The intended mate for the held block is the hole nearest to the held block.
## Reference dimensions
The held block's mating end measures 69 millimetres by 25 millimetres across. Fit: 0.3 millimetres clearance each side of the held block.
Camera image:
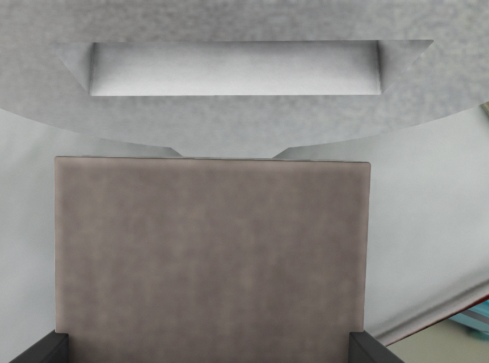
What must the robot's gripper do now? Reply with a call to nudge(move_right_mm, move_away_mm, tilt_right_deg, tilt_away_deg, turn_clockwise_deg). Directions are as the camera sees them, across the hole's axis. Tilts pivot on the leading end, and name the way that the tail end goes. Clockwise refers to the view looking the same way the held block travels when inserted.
nudge(5.4, -17.7, 1, -14, -1)

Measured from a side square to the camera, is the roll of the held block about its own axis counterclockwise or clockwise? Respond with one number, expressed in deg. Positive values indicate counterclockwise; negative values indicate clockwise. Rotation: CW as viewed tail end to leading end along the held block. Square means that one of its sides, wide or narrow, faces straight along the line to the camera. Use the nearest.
1
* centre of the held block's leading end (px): (211, 157)
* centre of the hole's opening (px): (235, 72)
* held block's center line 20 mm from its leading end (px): (210, 238)
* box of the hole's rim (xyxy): [46, 39, 435, 95]
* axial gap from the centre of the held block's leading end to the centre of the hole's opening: 14 mm
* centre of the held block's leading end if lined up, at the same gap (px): (236, 137)
